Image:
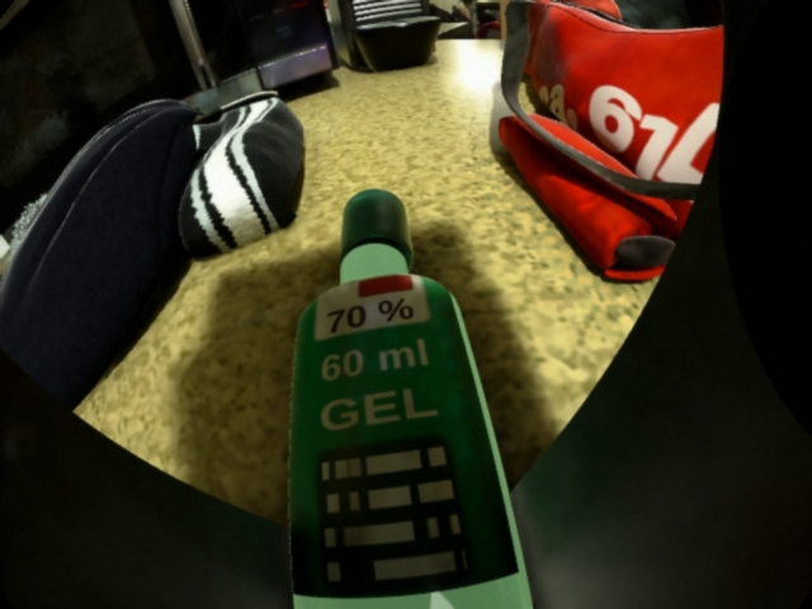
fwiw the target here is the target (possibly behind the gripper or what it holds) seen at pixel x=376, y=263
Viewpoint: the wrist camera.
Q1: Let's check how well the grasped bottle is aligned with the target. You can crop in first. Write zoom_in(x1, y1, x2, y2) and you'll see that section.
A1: zoom_in(150, 180, 520, 550)
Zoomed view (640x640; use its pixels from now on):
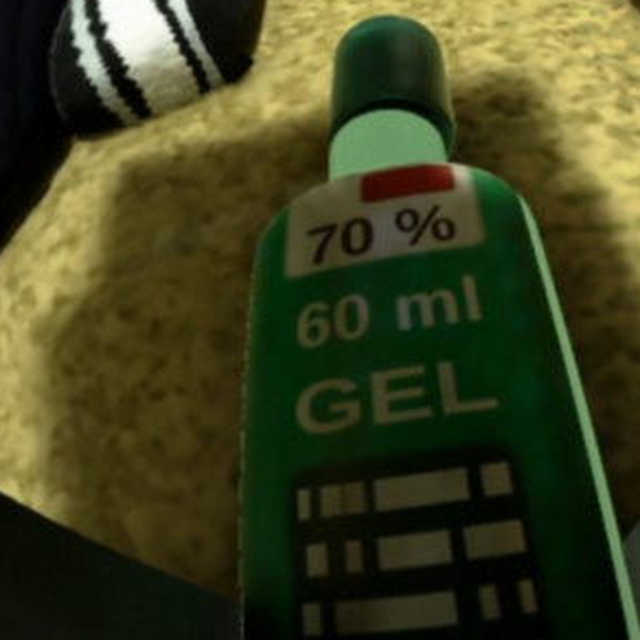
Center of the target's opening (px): (391, 143)
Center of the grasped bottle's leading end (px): (387, 156)
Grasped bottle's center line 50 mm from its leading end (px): (416, 453)
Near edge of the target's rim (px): (390, 98)
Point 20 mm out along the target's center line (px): (396, 235)
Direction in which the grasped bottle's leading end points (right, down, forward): [-0.12, -0.73, 0.67]
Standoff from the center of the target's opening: 4.8 mm
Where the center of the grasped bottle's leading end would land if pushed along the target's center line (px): (386, 136)
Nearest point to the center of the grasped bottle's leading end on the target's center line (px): (392, 163)
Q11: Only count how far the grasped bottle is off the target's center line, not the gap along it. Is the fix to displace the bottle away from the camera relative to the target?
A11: Yes
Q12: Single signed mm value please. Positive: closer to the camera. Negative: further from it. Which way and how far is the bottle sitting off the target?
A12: 1.8
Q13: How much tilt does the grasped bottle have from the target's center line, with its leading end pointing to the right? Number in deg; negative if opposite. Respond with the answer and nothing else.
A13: -2
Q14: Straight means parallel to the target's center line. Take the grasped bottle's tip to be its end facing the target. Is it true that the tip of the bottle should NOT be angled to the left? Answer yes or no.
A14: yes
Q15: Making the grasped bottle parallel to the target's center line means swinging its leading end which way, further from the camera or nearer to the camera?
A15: Nearer
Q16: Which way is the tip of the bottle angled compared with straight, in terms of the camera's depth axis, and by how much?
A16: Away from the camera, 3°
